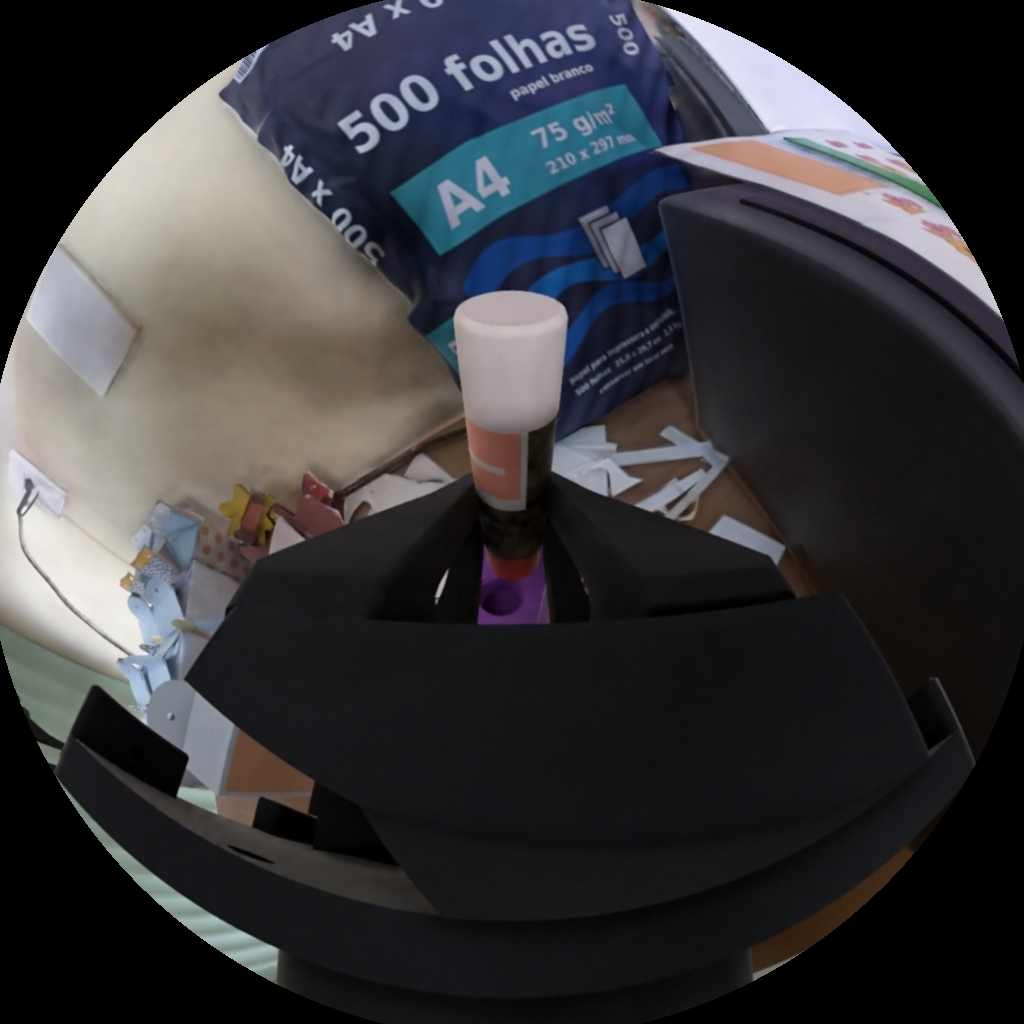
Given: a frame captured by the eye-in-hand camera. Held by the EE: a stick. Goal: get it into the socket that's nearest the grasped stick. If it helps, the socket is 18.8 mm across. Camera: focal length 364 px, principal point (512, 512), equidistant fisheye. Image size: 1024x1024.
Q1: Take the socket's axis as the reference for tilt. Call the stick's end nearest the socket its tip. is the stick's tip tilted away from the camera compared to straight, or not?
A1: no

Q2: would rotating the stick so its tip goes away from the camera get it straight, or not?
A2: yes

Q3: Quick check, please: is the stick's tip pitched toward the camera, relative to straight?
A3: Yes

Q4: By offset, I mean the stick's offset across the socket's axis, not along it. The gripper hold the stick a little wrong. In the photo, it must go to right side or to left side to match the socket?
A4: Left side

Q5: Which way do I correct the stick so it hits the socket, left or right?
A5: left

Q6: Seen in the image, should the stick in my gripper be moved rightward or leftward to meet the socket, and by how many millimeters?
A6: Leftward, 6 mm

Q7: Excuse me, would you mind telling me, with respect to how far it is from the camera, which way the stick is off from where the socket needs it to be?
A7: Too far from the camera

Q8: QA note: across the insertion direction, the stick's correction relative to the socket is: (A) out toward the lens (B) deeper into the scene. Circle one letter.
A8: A

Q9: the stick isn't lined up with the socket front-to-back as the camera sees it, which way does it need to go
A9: forward, toward the camera
